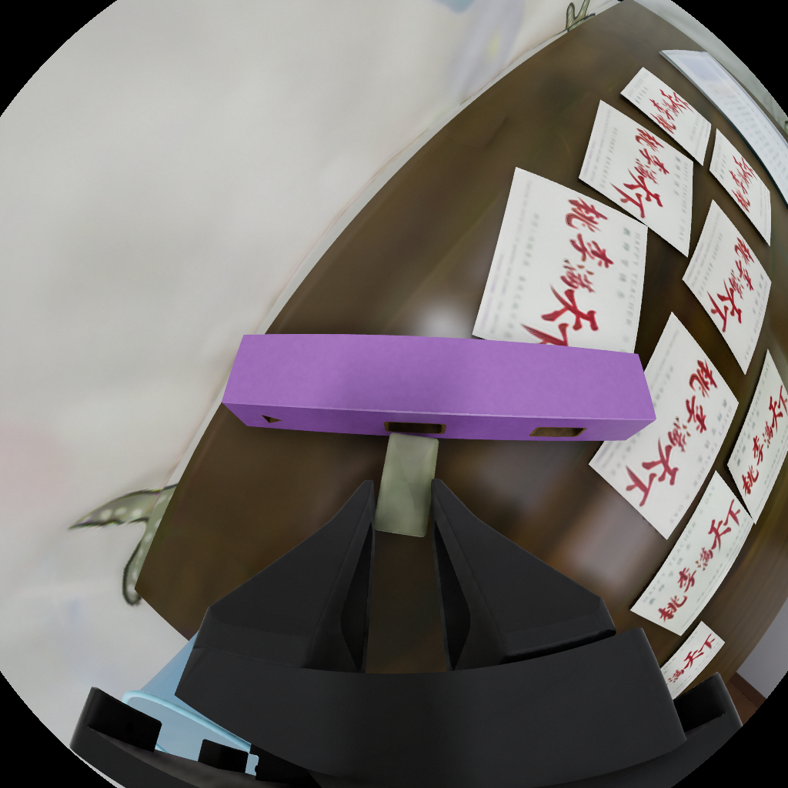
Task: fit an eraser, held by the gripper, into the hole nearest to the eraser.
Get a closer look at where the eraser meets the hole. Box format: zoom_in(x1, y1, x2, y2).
zoom_in(350, 400, 520, 570)
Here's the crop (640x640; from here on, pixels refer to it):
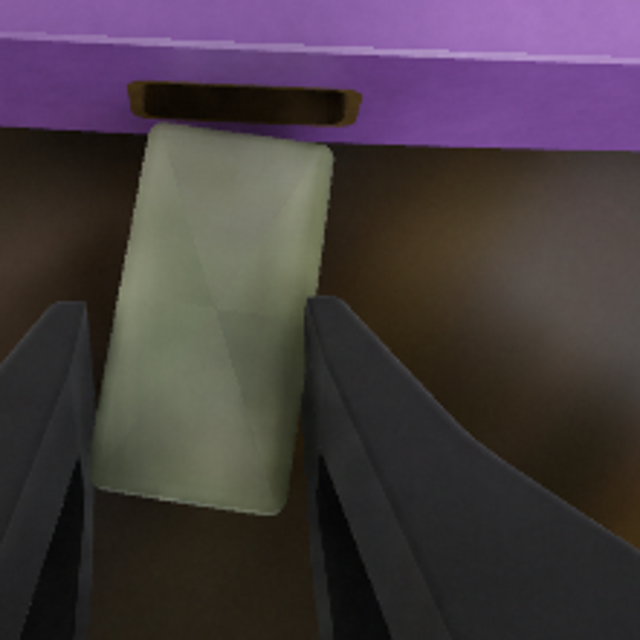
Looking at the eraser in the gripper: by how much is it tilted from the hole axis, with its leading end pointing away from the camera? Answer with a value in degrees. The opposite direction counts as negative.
1
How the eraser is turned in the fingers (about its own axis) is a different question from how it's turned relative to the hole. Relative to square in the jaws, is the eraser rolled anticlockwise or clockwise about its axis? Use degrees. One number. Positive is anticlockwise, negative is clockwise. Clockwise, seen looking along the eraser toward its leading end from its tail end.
1
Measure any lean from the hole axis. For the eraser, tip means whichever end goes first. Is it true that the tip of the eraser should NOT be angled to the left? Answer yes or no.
no
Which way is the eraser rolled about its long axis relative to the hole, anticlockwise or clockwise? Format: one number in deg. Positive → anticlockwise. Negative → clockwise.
0
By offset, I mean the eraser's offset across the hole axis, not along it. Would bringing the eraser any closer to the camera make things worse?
No
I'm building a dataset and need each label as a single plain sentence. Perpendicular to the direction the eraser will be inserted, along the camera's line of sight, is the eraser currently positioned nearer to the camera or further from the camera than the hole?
It is positioned further from the camera.
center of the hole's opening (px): (244, 104)
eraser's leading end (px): (242, 142)
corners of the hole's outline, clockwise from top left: (139, 82), (351, 91), (341, 125), (144, 116)
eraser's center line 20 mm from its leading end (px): (211, 336)
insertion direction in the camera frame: [0.06, -0.89, 0.45]
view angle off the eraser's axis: 70 deg
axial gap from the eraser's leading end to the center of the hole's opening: 3 mm
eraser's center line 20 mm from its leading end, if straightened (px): (233, 338)
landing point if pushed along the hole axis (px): (243, 113)
